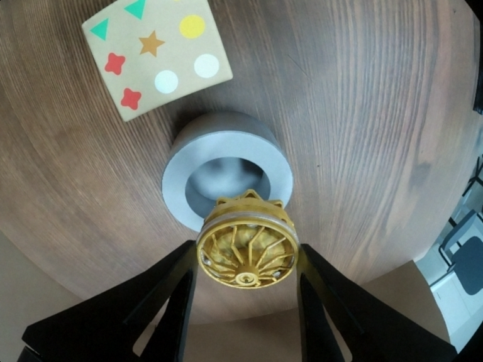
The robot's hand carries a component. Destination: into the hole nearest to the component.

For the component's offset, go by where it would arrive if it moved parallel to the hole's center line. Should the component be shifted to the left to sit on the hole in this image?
Yes
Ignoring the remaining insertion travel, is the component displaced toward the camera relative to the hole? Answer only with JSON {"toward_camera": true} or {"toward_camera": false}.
{"toward_camera": false}
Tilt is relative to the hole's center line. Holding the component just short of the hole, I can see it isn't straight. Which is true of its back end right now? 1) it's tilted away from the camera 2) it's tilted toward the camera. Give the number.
2
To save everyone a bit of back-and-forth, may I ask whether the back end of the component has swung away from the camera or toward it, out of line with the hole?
Toward
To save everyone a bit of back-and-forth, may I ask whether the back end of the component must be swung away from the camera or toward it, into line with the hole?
Away
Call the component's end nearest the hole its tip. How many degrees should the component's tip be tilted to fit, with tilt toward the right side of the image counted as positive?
-8°
